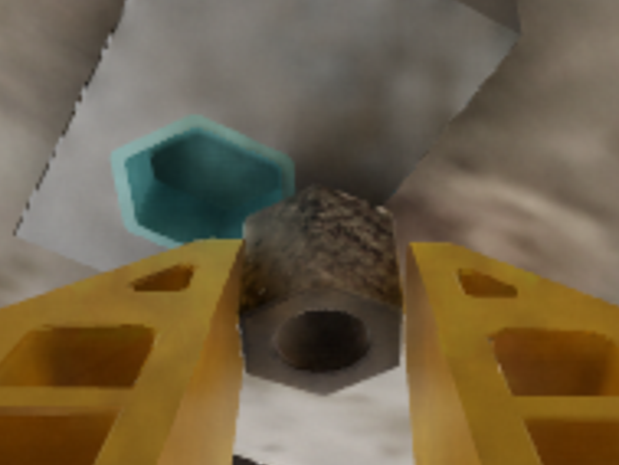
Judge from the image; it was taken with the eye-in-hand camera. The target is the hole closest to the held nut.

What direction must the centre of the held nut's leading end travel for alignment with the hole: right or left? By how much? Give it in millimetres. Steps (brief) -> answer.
Leading end at (319, 245), hole at (205, 195)
Gap along the axis ≈ 2.9 mm
Pushed straight in, it lands at (321, 228)
Its miss has a component of 120.2 px right
Scale that way ≈ 8.3 px/mm
Offset = 120.2 / 8.3 = 14.5 mm
Final answer: 14.5 mm left

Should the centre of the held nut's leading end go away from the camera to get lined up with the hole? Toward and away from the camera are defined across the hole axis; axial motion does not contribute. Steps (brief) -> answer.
Leading end at (319, 245), hole at (205, 195)
Gap along the axis ≈ 2.9 mm
Pushed straight in, it lands at (321, 228)
Its miss has a component of 10.9 px away from the camera
Scale that way ≈ 6.0 px/mm
Offset = 10.9 / 6.0 = 1.8 mm
Final answer: No

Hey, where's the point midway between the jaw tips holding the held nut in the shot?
(322, 274)

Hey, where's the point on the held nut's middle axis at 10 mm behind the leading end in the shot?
(321, 312)

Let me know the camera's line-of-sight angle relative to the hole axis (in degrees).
44

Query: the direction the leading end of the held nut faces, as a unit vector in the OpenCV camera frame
[-0.06, -0.57, 0.82]

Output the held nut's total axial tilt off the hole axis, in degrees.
6

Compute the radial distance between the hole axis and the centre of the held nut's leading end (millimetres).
14.6
